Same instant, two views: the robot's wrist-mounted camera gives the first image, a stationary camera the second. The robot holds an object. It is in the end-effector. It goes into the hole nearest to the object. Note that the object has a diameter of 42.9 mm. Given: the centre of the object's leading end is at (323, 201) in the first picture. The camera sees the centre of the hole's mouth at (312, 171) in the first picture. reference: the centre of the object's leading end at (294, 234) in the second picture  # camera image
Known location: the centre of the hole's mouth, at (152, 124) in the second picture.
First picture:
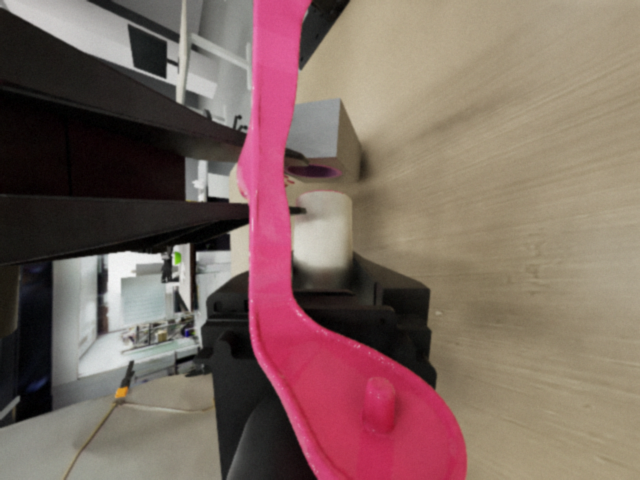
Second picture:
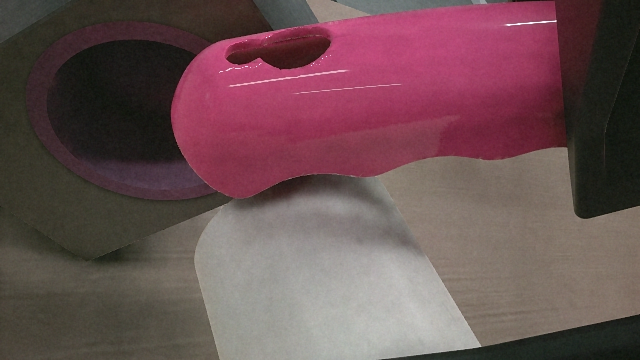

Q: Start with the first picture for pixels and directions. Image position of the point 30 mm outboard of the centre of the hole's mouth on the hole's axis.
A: (310, 205)
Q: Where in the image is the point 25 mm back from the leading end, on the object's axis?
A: (323, 232)
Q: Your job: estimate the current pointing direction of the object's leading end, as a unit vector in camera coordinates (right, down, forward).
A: [0.02, -0.98, 0.20]
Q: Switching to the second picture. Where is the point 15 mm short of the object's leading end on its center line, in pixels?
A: (319, 292)
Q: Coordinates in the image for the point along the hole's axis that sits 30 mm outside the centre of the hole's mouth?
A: (131, 225)
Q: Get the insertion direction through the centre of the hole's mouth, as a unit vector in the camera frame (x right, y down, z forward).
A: [-0.06, -0.73, 0.68]
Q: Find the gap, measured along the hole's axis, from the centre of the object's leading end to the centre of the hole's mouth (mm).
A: 28.4
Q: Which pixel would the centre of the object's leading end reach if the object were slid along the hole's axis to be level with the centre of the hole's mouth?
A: (290, 141)
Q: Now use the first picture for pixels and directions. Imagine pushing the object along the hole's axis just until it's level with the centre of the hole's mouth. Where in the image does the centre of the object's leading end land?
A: (326, 163)
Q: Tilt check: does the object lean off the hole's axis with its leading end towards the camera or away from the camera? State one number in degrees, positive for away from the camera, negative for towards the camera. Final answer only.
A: 16.8
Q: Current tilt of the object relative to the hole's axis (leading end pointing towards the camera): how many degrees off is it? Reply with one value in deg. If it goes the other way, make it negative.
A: -16.8
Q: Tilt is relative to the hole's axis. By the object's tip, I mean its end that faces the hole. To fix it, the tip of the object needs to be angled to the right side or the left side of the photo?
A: It needs to be angled to the right side.
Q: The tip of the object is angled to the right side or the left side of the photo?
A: It is angled to the left side.
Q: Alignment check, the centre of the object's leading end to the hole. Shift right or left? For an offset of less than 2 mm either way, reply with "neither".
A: Left
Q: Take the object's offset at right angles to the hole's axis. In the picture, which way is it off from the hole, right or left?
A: right
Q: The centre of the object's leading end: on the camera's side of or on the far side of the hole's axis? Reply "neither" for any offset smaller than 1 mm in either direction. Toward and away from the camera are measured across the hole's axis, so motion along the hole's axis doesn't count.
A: Camera's side
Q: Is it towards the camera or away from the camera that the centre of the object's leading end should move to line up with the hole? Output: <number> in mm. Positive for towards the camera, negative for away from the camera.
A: -31.0
